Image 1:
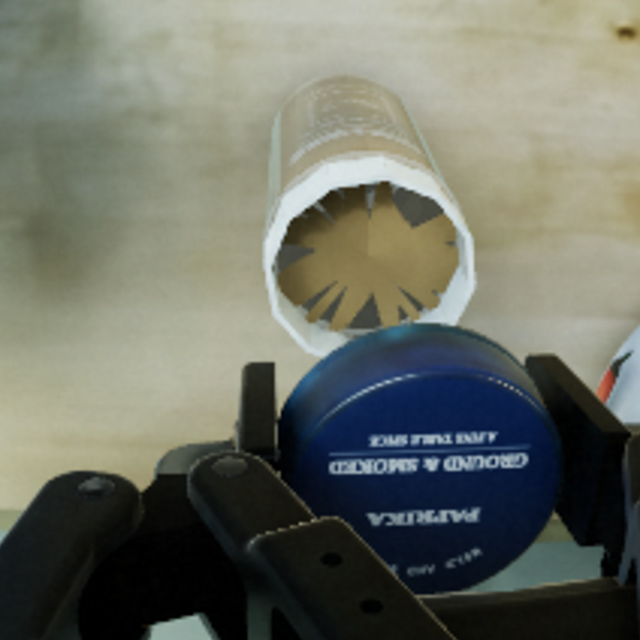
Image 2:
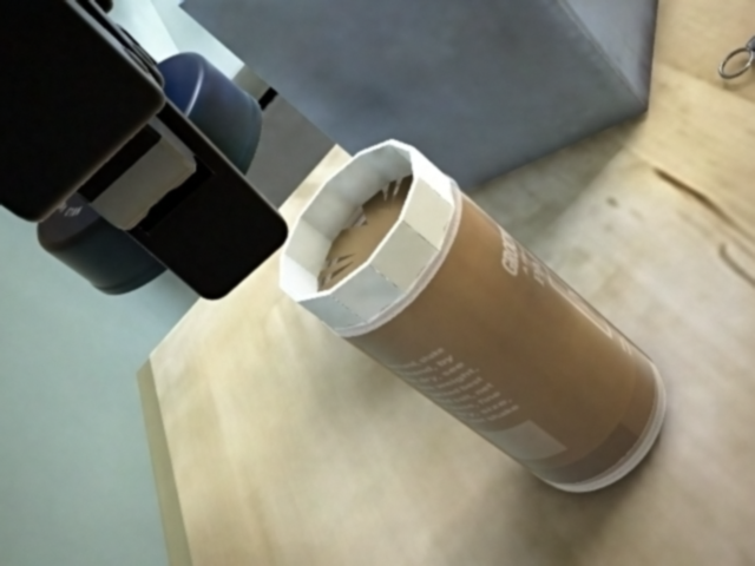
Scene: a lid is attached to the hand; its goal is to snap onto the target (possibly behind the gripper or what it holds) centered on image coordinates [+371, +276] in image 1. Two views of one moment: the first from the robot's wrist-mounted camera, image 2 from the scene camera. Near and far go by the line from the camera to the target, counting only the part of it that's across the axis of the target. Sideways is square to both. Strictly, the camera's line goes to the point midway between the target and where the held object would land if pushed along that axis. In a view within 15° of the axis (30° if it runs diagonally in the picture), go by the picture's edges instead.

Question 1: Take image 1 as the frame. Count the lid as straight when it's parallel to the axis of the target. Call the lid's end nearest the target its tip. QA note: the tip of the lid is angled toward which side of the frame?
Left
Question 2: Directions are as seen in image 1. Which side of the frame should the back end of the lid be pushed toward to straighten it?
Left
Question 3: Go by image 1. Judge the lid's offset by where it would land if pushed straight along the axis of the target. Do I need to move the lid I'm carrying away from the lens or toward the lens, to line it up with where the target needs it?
I need to move it toward the lens.
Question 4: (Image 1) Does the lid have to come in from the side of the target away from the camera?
Yes
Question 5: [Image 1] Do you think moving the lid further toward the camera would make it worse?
No
